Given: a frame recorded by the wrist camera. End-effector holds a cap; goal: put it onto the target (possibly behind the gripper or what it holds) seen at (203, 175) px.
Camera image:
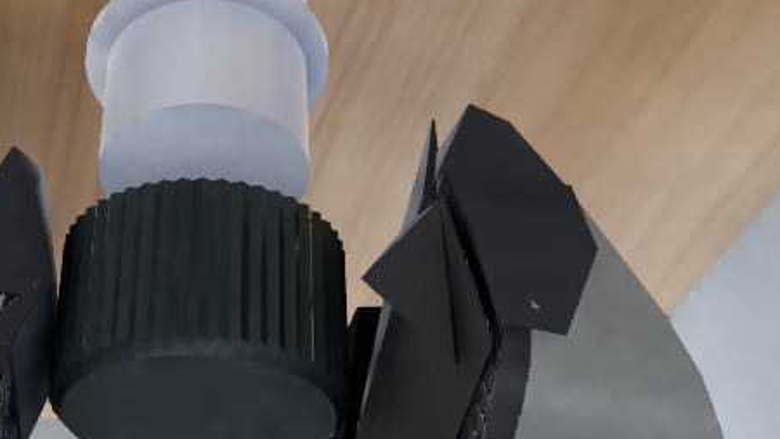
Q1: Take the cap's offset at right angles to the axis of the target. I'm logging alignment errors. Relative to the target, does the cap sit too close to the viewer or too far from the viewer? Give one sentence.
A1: It sits too close to the viewer.
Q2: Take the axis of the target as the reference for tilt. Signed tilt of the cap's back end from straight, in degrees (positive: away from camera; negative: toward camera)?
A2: +4°
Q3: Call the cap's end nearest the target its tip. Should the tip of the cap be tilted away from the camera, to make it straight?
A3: Yes
